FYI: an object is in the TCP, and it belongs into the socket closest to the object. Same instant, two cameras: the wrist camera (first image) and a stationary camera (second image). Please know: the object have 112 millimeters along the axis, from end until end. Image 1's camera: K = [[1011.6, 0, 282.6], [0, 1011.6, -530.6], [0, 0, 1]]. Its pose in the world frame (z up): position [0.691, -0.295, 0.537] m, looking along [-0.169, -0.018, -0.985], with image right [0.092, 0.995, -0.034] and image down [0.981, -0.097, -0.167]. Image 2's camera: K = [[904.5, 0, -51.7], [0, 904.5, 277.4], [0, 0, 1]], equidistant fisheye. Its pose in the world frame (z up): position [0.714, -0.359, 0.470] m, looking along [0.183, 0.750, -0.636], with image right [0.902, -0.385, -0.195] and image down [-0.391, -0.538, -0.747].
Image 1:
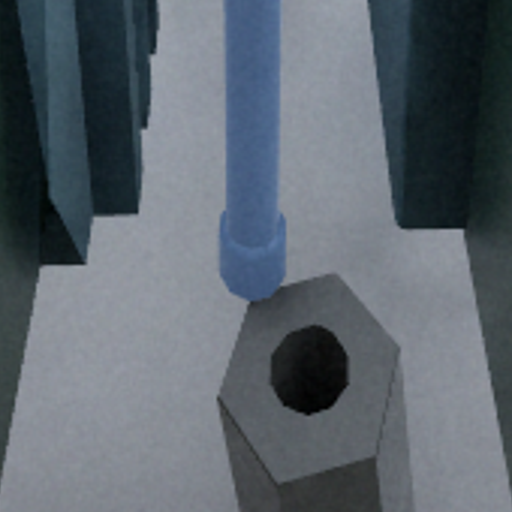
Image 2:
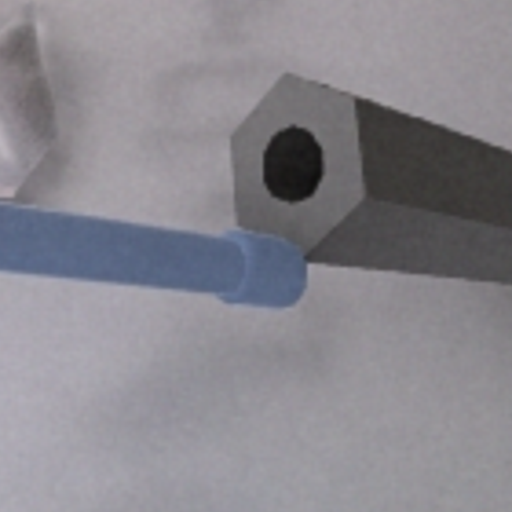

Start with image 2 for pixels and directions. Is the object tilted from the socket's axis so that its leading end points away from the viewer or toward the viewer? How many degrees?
4.8° toward
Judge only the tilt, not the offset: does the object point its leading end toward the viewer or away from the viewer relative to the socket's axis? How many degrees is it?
4.8° toward
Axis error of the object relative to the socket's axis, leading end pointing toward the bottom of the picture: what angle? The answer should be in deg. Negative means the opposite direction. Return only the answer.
2.6
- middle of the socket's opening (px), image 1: [309, 369]
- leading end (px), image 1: [252, 270]
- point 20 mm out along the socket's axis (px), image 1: [290, 243]
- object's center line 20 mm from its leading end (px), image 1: [250, 148]
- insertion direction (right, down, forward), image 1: [0.10, 0.93, 0.36]
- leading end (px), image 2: [285, 274]
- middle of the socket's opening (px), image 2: [292, 164]
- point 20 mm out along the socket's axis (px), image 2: [141, 133]
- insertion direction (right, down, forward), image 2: [0.87, 0.05, 0.48]
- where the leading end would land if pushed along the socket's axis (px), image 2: [290, 275]
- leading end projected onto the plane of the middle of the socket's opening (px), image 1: [253, 275]
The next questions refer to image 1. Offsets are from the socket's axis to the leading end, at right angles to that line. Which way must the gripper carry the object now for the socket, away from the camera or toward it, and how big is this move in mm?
Toward the camera, 10.0 mm.
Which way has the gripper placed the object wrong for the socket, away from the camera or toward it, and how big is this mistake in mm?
Away from the camera, 10.0 mm.
